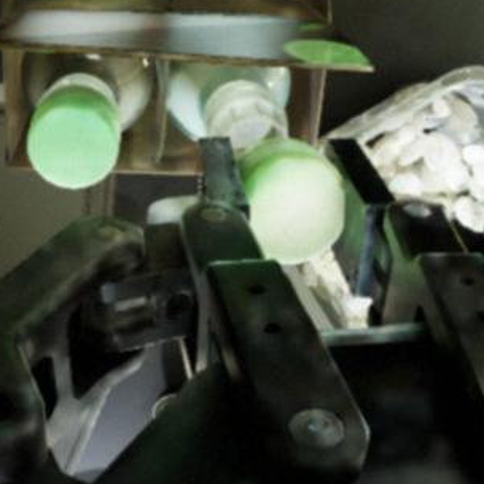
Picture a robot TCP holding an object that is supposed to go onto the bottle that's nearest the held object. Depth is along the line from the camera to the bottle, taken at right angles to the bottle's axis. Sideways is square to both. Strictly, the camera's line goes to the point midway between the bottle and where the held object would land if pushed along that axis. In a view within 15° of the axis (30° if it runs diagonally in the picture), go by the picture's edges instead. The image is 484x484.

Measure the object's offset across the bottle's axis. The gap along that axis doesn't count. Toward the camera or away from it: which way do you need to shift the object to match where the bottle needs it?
Away
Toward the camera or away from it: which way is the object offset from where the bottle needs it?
Toward
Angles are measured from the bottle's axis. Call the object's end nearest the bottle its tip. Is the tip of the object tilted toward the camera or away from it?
away
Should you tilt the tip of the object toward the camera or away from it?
toward
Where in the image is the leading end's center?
(277, 190)
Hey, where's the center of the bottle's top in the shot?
(255, 149)
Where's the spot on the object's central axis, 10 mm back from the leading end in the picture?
(286, 200)
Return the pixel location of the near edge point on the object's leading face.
(255, 142)
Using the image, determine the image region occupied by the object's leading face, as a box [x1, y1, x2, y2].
[224, 137, 329, 241]
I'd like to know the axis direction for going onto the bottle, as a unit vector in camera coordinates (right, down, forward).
[-0.04, -0.33, 0.94]
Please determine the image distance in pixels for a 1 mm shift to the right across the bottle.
3.6
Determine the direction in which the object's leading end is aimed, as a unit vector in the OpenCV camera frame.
[-0.02, -0.15, 0.99]
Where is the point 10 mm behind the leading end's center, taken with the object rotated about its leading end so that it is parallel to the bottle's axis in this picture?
(286, 208)
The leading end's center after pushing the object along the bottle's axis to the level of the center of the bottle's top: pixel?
(254, 139)
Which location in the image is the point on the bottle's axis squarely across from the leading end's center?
(279, 201)
